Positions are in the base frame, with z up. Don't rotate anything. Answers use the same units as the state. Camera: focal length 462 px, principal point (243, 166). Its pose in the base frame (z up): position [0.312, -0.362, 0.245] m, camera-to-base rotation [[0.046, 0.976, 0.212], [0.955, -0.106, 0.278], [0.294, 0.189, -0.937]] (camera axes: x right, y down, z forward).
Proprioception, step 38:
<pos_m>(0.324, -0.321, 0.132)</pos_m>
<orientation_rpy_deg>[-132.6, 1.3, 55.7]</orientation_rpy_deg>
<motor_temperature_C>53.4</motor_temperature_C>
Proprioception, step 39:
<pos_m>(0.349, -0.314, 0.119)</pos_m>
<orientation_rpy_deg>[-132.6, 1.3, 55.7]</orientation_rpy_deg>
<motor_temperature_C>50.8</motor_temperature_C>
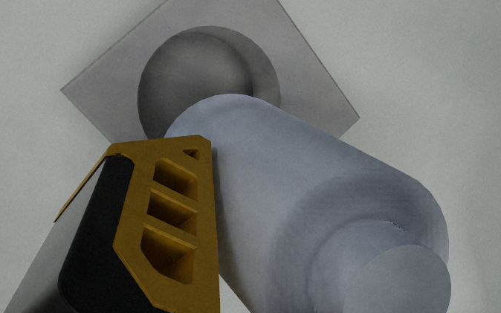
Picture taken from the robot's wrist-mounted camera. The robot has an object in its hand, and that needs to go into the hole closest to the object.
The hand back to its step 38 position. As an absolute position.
(0.324, -0.321, 0.132)
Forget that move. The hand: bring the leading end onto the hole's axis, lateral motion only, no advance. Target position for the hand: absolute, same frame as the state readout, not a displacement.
(0.324, -0.315, 0.119)
